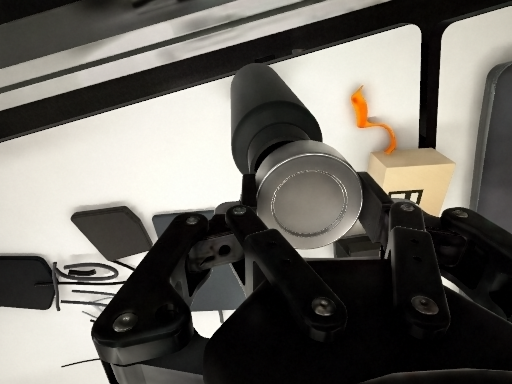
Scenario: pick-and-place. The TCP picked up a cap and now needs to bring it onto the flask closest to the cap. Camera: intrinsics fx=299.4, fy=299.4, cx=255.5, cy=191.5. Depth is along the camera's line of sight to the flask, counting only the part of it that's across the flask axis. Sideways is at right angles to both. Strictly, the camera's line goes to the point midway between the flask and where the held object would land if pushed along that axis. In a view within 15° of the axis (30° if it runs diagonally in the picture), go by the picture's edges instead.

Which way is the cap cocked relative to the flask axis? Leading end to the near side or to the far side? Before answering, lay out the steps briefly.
If it were straight, the cap would be seen about 32° from end-on
It's seen about 27° from end-on
Its back end leans 32 - 27 = 5° to the near side, so its leading end points to the far side
So: far side
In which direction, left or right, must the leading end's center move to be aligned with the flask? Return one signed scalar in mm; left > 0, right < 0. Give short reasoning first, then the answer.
Leading end at (302, 187), flask at (286, 171)
Gap along the axis ≈ 28.8 mm
Pushed straight on, it lands at (293, 166)
Its miss has a component of 8.6 px right
Scale that way ≈ 1.53 px/mm
Offset = 8.6 / 1.53 = 5.6 mm
So: 5.6
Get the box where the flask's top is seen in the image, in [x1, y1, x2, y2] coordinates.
[249, 136, 322, 202]
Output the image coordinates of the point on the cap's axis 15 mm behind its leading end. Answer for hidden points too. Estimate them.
(307, 199)
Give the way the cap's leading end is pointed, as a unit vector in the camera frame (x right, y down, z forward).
[-0.02, -0.43, 0.90]
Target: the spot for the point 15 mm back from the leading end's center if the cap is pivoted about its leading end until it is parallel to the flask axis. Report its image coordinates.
(308, 201)
